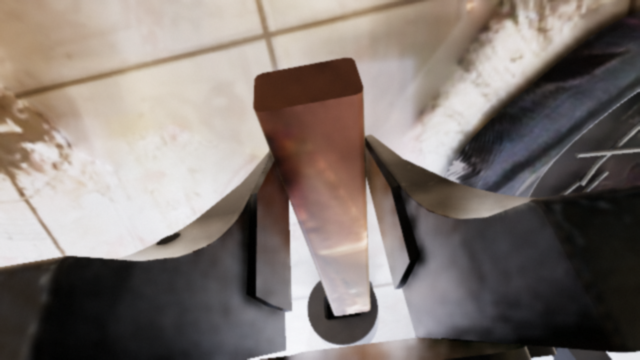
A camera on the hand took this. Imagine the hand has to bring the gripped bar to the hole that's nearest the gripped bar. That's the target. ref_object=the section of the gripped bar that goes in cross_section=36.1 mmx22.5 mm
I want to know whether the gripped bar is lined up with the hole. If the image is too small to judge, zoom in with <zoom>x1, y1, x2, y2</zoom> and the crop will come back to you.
<zoom>320, 230, 420, 330</zoom>
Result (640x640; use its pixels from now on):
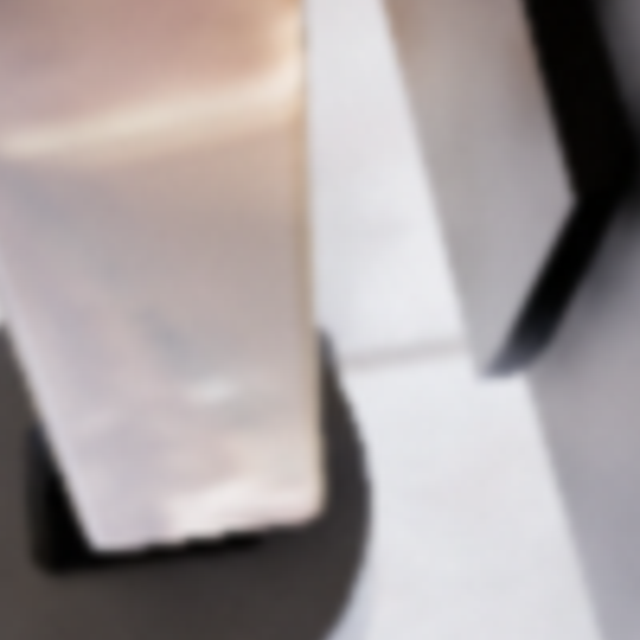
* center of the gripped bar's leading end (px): x=194, y=459
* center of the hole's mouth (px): x=140, y=485
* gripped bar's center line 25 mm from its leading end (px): x=184, y=407
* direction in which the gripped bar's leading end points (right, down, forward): [0.14, 0.60, 0.79]
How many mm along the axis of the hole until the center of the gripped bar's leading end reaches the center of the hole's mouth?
Can't tell exactly from this far: about 0 to 18 mm. A closer look would help.
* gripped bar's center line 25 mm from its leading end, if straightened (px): x=179, y=405
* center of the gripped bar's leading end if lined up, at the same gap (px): x=130, y=458
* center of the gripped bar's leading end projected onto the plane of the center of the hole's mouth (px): x=202, y=486
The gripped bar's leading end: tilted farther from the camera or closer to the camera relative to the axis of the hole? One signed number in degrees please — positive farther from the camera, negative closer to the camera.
1.1
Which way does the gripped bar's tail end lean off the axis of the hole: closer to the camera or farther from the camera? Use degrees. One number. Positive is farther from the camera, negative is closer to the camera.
-1.1
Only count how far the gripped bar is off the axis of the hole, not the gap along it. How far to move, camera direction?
3.1 mm away from the camera.
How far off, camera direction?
3.1 mm too close to the camera.
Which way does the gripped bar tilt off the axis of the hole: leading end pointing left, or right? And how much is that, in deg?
1.2° left
